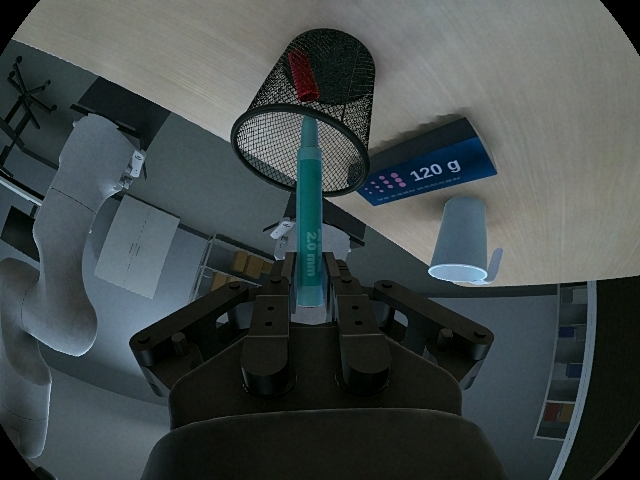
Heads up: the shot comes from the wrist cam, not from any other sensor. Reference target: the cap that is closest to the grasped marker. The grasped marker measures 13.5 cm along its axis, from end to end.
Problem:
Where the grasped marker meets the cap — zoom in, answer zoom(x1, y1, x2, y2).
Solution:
zoom(250, 60, 350, 160)
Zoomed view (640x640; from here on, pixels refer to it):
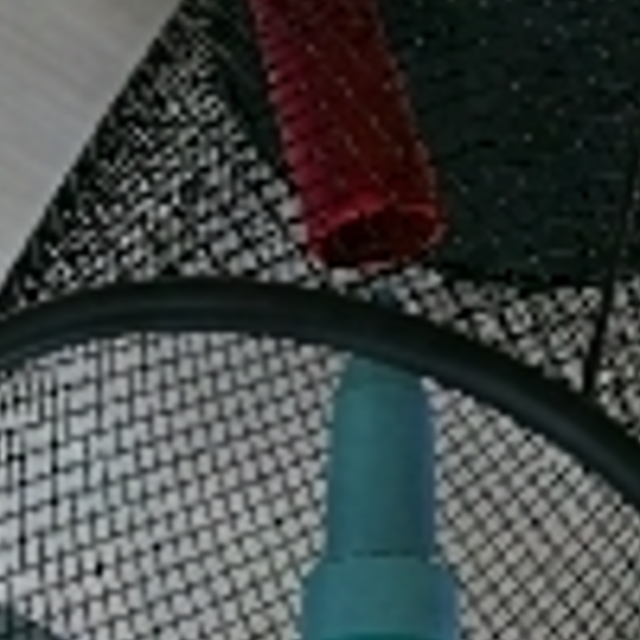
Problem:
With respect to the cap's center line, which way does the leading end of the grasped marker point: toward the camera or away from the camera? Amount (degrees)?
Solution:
Away, 9 degrees
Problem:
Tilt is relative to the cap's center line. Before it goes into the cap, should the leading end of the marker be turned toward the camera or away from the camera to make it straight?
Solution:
toward
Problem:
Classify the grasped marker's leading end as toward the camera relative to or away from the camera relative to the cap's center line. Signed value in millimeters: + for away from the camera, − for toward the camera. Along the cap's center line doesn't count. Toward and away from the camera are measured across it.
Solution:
-8.9
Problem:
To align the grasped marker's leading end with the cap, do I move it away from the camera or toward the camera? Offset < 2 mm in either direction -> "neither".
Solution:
Away
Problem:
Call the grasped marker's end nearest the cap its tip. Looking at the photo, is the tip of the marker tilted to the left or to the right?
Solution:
To the right.
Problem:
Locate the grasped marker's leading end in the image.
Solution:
(383, 292)
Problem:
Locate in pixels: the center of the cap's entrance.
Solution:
(378, 238)
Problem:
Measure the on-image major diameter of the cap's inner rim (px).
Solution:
119 px
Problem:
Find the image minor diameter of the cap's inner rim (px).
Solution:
50 px
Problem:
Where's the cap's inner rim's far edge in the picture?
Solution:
(384, 262)
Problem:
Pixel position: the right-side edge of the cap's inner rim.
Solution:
(437, 224)
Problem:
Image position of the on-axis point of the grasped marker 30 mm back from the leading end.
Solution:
(380, 535)
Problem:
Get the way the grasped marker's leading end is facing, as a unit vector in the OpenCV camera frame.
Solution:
[-0.01, -1.00, 0.03]
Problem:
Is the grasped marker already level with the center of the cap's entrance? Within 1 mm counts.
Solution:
No
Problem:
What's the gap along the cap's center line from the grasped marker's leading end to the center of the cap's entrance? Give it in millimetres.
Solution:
11.1 mm
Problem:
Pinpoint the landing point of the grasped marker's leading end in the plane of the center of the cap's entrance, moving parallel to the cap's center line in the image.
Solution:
(360, 208)
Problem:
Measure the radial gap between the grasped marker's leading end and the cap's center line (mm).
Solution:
9.0 mm
